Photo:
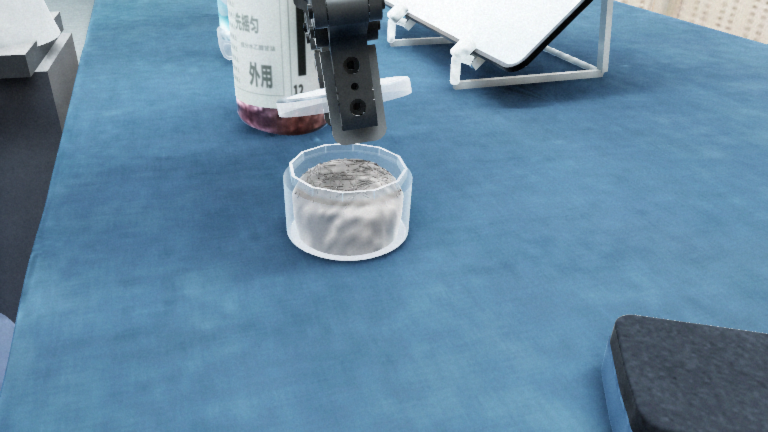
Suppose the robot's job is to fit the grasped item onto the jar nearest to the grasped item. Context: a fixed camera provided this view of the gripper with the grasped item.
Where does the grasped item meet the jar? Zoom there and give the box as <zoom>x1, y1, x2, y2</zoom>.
<zoom>220, 10, 420, 210</zoom>
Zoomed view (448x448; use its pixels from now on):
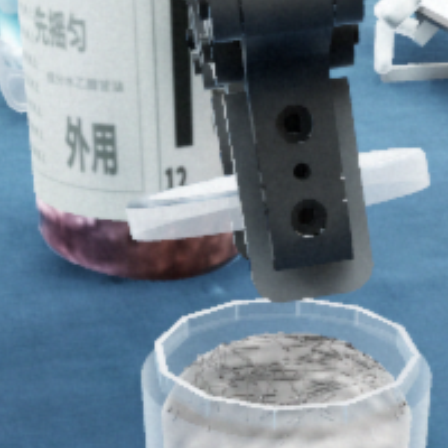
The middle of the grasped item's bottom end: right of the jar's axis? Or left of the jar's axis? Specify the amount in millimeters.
Left, 1 mm
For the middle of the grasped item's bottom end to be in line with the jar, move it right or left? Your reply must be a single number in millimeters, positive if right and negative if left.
1
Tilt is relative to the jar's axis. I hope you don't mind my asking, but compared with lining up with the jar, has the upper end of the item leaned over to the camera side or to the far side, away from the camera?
Far side
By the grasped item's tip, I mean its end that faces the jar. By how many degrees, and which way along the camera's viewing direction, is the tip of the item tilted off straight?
14.5° toward the camera
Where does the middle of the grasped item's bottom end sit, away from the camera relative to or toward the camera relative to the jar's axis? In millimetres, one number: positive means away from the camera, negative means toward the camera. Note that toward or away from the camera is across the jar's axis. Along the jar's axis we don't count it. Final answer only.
10
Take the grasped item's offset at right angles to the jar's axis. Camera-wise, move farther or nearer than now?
Nearer
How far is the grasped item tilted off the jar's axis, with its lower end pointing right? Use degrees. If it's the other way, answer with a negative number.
11.0
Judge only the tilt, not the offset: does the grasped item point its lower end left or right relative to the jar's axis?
Right
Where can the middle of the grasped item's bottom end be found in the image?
(281, 209)
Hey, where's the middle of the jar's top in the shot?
(287, 349)
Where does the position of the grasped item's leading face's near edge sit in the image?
(272, 224)
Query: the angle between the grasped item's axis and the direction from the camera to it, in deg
85.4°
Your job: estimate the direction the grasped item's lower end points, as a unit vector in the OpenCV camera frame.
[0.17, 0.95, 0.27]
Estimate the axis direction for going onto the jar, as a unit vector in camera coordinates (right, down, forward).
[-0.03, 0.87, 0.49]
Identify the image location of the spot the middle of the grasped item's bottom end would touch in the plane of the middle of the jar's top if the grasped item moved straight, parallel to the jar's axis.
(280, 328)
